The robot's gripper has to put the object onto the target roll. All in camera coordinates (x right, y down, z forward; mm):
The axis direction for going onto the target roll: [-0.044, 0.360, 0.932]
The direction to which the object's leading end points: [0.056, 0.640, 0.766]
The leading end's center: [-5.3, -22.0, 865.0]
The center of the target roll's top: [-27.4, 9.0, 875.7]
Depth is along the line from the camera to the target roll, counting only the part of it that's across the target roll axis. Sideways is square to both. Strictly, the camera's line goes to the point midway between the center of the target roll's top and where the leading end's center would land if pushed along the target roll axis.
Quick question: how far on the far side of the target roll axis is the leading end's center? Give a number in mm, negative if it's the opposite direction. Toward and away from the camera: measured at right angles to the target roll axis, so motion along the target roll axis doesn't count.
+26
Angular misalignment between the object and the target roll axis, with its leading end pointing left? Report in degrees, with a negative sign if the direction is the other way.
-7
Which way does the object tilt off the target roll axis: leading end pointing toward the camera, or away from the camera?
toward
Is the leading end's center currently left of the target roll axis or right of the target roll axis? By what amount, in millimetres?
right, 20 mm
